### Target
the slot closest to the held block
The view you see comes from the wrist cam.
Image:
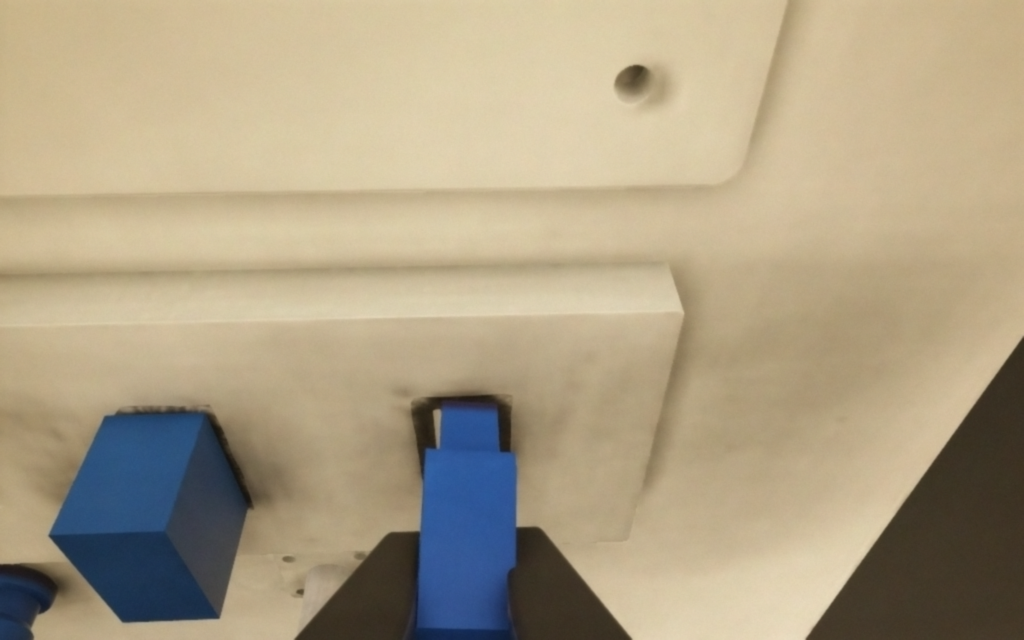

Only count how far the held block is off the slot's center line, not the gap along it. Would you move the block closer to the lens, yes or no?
No

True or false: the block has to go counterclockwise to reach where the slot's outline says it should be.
True.

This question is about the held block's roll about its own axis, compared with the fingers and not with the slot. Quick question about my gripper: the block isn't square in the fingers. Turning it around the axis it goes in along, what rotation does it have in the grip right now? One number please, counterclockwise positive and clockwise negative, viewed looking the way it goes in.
-6°

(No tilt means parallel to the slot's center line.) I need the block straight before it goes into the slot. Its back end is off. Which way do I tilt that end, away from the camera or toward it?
Away from the camera.

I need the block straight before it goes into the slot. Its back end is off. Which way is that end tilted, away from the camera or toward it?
Toward the camera.

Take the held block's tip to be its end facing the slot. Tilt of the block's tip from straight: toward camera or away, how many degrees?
Away, 12°
